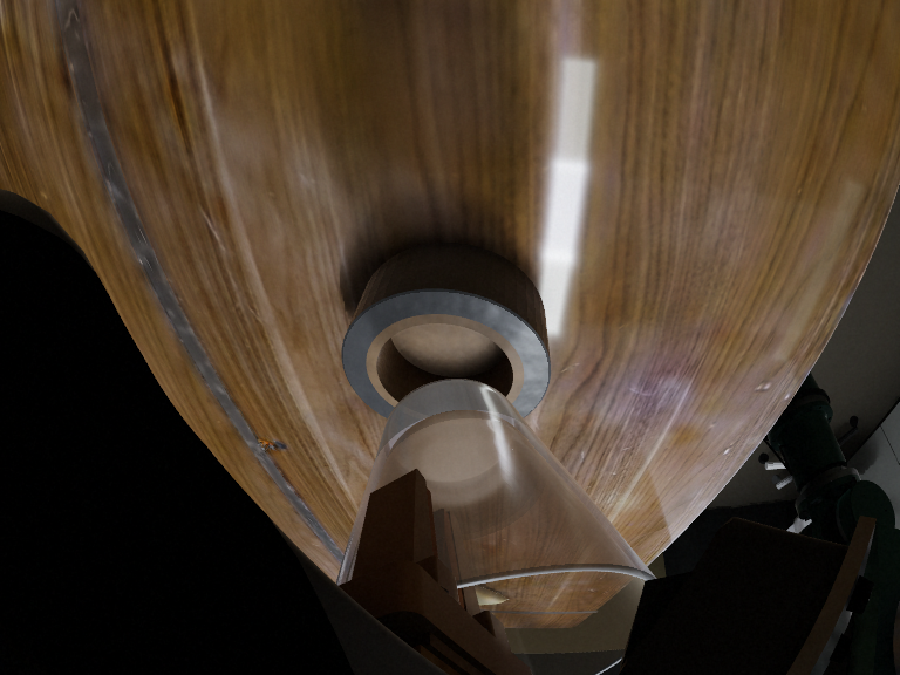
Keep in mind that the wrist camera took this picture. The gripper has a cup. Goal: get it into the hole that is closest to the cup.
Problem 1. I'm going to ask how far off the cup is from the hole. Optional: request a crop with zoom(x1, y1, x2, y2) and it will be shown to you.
zoom(210, 125, 760, 675)
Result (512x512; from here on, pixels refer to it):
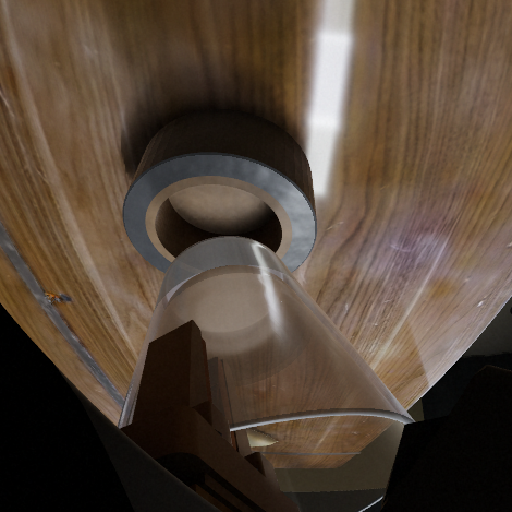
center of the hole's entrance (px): (217, 234)
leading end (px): (224, 288)
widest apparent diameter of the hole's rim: 128 px
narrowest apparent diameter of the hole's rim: 87 px
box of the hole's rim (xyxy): [154, 184, 282, 273]
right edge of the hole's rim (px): (281, 242)
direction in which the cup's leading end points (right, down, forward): [-0.11, -0.40, 0.91]
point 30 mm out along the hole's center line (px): (211, 277)
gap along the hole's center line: 40 mm
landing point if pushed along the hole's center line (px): (232, 227)
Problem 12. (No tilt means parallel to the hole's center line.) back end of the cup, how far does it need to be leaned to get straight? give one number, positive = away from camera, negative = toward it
+20°
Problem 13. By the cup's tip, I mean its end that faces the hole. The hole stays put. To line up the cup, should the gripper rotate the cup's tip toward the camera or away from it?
Rotate the tip 20° toward the camera.
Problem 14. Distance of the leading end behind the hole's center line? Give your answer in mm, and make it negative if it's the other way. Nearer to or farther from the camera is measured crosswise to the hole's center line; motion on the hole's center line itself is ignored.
-6
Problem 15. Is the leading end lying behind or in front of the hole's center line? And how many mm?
6 mm in front
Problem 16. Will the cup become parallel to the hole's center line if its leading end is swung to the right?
yes
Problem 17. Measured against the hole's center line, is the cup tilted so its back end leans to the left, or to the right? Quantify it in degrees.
10 degrees right
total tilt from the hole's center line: 22 degrees
